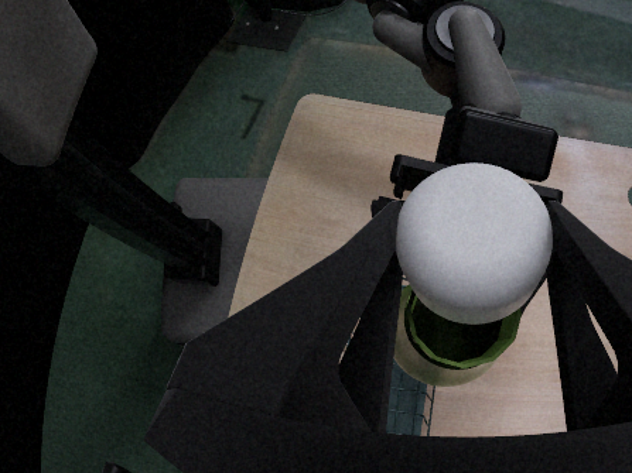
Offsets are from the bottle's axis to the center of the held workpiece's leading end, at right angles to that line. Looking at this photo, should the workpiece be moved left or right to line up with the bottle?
It should be moved left.
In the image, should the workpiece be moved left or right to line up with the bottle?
Left
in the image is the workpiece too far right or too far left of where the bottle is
too far right
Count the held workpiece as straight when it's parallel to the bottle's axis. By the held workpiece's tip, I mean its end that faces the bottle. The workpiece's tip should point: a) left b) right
a
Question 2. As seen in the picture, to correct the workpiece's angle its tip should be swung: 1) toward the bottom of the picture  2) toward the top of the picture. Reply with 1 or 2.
2
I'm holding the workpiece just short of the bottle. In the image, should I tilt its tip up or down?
Up
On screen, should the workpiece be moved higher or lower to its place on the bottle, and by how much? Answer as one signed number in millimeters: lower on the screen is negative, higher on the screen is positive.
-16.8 mm
